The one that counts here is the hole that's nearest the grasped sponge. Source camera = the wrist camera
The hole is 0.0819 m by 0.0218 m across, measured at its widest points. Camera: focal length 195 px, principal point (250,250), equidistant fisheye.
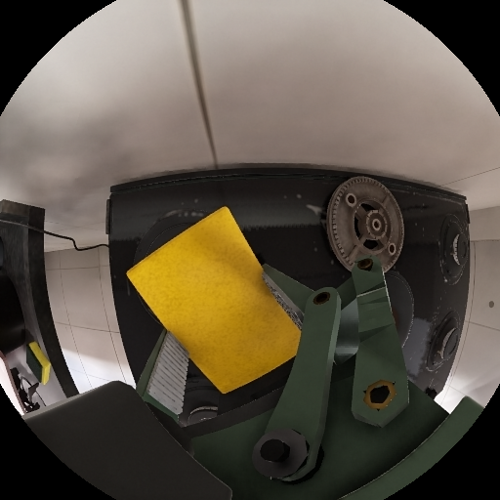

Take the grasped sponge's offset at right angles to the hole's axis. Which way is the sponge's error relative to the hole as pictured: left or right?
Left

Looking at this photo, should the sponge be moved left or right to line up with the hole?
It should be moved right.

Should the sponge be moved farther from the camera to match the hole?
No

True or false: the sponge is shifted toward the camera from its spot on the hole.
False

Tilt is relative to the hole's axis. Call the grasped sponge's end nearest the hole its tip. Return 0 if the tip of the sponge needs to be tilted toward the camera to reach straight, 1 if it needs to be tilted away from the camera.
0

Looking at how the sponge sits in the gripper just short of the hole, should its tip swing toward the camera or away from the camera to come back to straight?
Its tip should swing 5° toward the camera.
